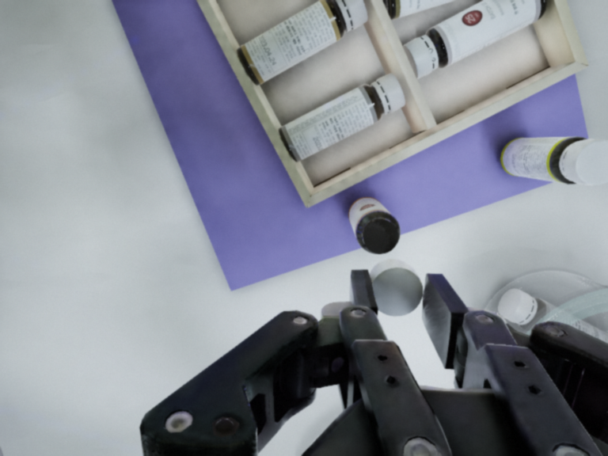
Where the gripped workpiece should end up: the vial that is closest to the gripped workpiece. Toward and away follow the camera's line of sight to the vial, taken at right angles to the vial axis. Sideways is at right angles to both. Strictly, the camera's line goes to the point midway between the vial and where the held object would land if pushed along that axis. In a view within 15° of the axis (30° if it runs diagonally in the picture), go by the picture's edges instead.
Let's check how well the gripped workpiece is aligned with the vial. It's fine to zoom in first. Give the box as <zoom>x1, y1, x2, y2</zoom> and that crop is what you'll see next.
<zoom>310, 200, 450, 340</zoom>
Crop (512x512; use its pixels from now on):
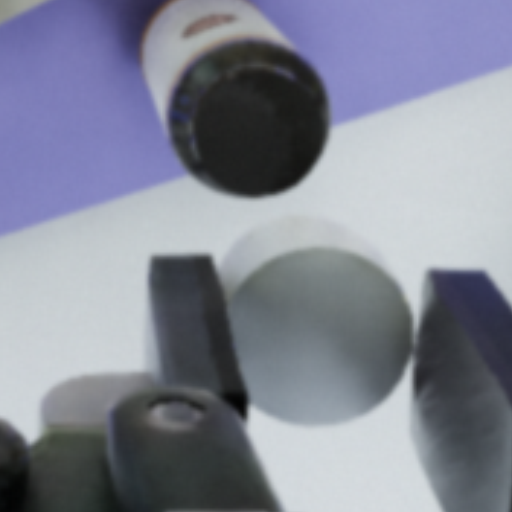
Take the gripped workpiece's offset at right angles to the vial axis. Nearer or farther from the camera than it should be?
farther
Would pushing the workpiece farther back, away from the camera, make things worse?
Yes
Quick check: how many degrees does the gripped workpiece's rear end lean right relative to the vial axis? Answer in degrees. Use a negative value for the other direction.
-1
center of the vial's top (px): x=259, y=134
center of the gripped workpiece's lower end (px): x=298, y=297
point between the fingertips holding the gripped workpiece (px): x=300, y=337
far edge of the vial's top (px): x=290, y=189
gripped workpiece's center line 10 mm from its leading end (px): x=312, y=327
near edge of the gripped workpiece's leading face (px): x=257, y=224
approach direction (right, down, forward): [0.04, -0.21, 0.98]
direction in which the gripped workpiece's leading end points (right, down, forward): [0.07, -0.20, 0.98]
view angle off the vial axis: 16 degrees
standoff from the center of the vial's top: 35 mm
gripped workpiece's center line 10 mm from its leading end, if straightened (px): x=314, y=328
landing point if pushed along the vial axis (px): x=255, y=213
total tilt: 1 degree
